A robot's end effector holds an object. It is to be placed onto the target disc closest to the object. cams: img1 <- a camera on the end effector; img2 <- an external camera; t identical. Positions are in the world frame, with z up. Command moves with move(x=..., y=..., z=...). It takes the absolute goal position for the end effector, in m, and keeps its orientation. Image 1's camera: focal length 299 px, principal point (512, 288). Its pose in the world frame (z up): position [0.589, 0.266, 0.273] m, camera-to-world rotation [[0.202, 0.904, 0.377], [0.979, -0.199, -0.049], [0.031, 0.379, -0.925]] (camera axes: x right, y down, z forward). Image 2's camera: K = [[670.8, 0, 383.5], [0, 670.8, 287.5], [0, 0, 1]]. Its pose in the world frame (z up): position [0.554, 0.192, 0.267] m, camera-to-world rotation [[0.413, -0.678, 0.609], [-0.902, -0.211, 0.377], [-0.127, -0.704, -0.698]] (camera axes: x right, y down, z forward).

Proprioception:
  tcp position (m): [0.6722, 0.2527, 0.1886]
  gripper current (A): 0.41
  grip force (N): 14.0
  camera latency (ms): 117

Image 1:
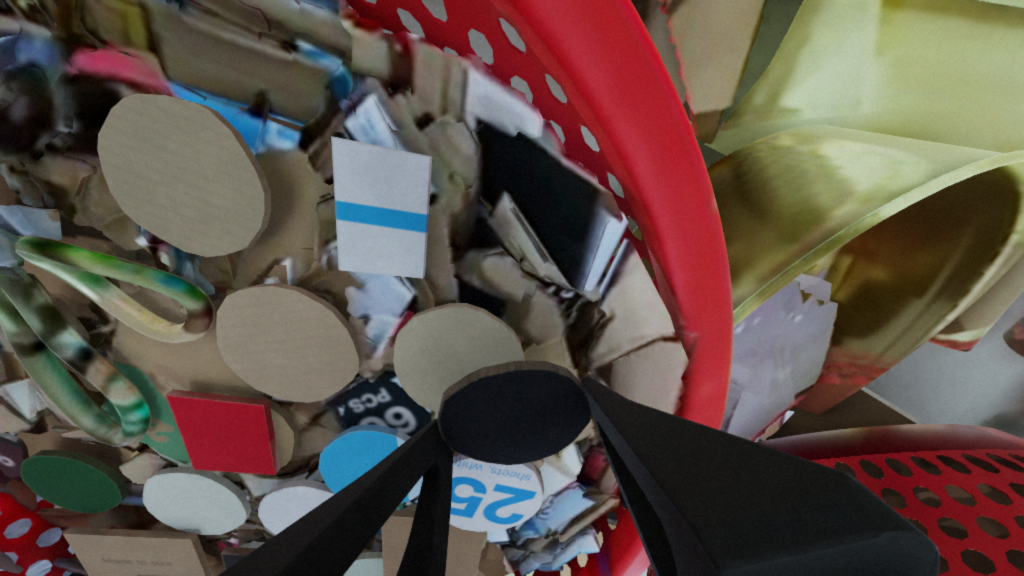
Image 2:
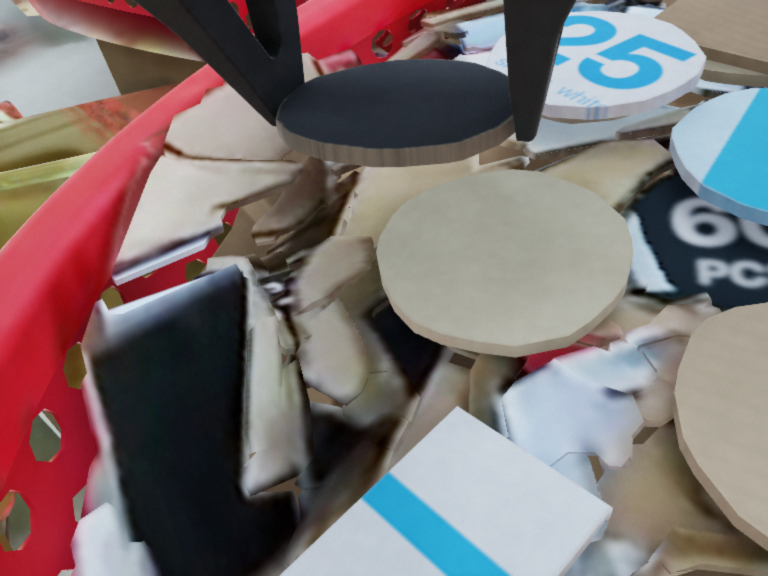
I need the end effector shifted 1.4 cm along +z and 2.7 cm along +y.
move(x=0.6722, y=0.2797, z=0.2026)
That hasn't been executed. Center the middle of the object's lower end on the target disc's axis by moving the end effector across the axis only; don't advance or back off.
move(x=0.6683, y=0.2286, z=0.1886)
